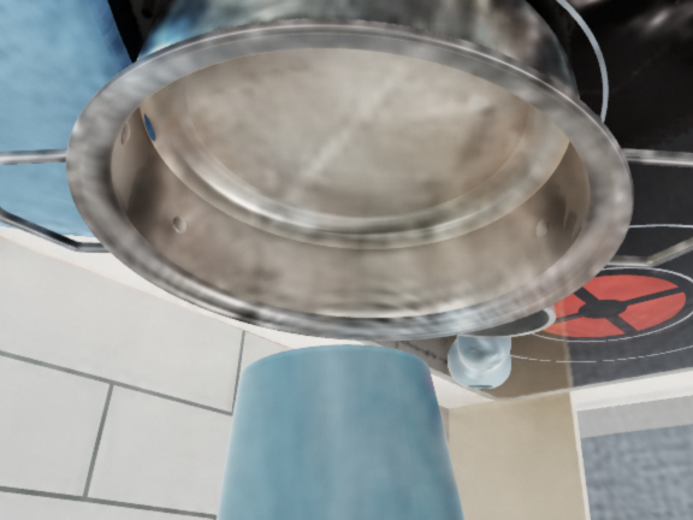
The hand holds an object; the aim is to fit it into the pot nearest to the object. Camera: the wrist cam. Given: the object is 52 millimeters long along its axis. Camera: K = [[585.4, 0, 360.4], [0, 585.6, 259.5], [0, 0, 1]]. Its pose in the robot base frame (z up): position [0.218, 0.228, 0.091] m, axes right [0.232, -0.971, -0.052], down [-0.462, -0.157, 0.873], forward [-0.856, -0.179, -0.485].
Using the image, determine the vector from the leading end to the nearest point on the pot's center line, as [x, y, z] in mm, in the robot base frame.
[0.5, 1.0, 0.0]
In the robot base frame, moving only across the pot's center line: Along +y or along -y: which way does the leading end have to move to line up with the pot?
+y
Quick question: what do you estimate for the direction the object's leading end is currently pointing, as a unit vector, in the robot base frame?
[-0.01, 0.11, -0.99]
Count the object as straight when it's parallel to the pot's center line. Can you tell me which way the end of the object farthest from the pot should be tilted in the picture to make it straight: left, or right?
Left
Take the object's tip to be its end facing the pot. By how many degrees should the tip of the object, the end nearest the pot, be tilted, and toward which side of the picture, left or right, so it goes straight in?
6° to the right
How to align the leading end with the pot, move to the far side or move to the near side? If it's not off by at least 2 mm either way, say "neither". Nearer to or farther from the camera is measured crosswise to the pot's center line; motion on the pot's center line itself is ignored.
neither
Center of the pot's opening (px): (340, 238)
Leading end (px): (335, 376)
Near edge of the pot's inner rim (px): (355, 37)
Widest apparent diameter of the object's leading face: 192 px
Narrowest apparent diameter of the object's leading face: 58 px
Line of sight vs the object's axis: 73°
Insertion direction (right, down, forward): [0.05, -0.87, 0.49]
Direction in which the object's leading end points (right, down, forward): [-0.06, -0.88, 0.48]
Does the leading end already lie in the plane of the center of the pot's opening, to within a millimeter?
No
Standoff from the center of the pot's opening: 26.7 mm
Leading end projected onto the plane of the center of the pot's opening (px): (345, 241)
